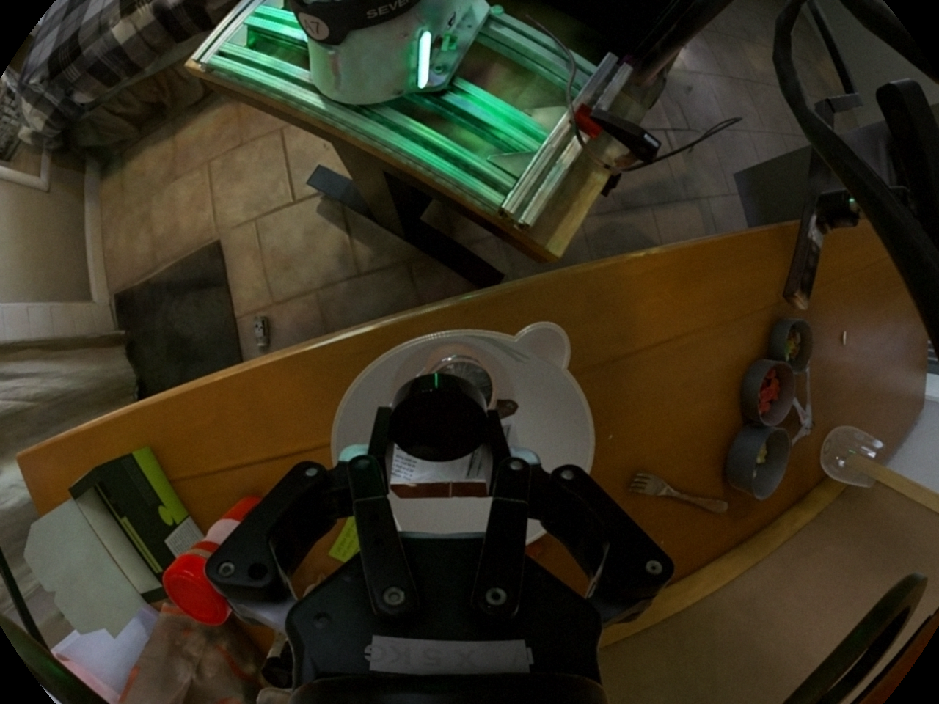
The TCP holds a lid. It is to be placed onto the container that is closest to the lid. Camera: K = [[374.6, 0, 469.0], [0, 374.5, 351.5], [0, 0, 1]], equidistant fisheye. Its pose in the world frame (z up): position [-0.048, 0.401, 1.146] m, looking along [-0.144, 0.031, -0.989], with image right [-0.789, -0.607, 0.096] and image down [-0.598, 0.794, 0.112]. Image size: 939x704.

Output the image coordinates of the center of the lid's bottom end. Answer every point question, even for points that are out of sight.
[438, 411]
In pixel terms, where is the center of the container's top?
[459, 391]
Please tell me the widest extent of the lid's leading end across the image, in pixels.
95
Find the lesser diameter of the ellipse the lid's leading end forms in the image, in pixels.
72
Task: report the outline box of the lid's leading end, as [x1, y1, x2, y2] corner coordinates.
[391, 373, 486, 444]
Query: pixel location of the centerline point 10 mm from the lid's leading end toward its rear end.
[438, 426]
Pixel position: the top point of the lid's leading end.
[437, 372]
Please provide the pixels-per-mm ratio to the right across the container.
1.7
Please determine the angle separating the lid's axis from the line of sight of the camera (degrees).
40.8
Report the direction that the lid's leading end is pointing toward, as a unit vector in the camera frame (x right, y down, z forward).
[-0.07, -0.53, 0.85]
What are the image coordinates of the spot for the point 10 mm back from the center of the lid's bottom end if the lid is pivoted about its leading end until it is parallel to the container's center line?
[439, 417]
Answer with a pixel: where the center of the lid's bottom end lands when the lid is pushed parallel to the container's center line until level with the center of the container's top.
[437, 391]
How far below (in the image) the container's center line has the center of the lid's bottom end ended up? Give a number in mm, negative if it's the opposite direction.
-0.5
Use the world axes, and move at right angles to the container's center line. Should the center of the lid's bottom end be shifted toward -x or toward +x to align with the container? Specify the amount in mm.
10.5 mm -x
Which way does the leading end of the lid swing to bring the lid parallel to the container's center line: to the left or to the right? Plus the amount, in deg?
1.1 degrees left
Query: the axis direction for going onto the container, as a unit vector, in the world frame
[0.00, 0.00, -1.00]
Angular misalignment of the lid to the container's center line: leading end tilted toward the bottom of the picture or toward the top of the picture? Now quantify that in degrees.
25.2 degrees up
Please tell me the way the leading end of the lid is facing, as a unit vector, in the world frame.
[0.24, -0.35, -0.90]
